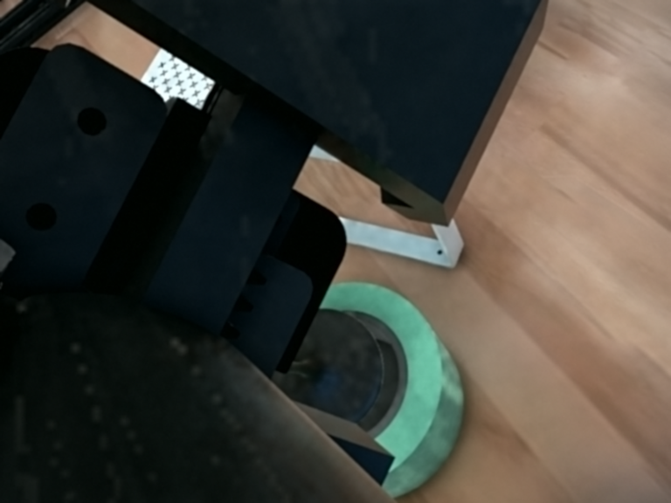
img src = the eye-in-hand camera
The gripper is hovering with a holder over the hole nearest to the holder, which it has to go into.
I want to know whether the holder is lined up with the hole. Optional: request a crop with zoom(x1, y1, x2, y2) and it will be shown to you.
zoom(230, 220, 440, 430)
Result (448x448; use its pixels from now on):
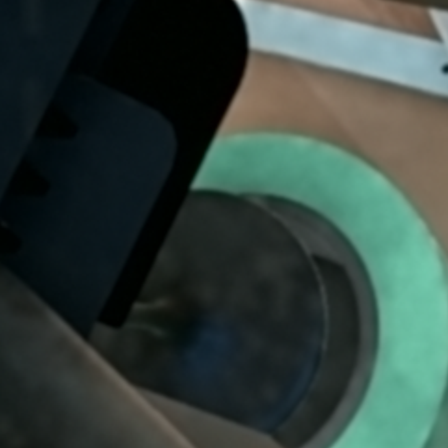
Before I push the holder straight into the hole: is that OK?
No. Tilt the holder's tail end 5° left and 15° toward the top of the picture, pivoting on its leading end. Move the holder 0.0041 m right and 0.0011 m toward the bottom of the picture. Then push it straight in.
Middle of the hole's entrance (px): x=231, y=336
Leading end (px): x=198, y=321
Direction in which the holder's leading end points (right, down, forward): [0.27, 0.21, 0.94]
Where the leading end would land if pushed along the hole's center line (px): x=217, y=334
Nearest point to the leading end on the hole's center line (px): x=213, y=323
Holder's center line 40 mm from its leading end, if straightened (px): x=134, y=274
